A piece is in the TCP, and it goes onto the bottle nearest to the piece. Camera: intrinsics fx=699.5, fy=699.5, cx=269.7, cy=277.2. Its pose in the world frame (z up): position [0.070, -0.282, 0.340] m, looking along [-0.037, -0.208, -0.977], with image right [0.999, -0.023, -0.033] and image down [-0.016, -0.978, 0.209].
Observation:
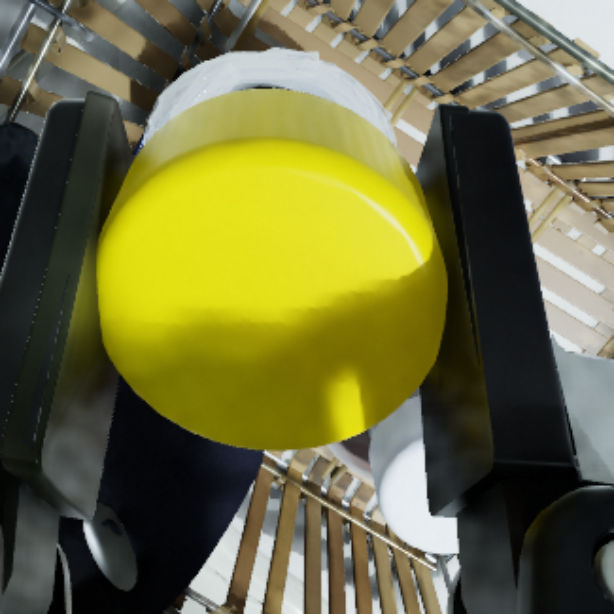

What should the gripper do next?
Tilt the piece's tail end 18.3 degrees toward the top of the picture, pivoting on its leading end. Move the piece 7.0 mm toward the top of the picture. Then guide it straight on.
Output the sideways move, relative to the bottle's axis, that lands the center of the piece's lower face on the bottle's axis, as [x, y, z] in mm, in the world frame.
[0.3, 7.0, 0.0]
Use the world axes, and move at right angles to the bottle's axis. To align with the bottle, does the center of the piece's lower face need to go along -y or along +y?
+y
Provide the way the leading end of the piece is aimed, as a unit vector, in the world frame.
[0.00, 0.31, -0.95]
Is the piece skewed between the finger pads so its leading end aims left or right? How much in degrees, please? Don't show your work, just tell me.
0.6 degrees right
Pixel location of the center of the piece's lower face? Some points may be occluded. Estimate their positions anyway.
(273, 243)
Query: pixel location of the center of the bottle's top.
(277, 173)
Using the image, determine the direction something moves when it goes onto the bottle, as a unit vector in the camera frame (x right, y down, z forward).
[0.03, -0.21, 0.98]
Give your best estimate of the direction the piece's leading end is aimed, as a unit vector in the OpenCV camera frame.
[0.03, -0.51, 0.86]
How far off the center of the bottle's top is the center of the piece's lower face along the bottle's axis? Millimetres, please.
Unclear when looking along the axis: roughly 6 to 17 mm. A side view would help.
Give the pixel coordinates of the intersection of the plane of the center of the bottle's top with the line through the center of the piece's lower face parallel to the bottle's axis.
(276, 226)
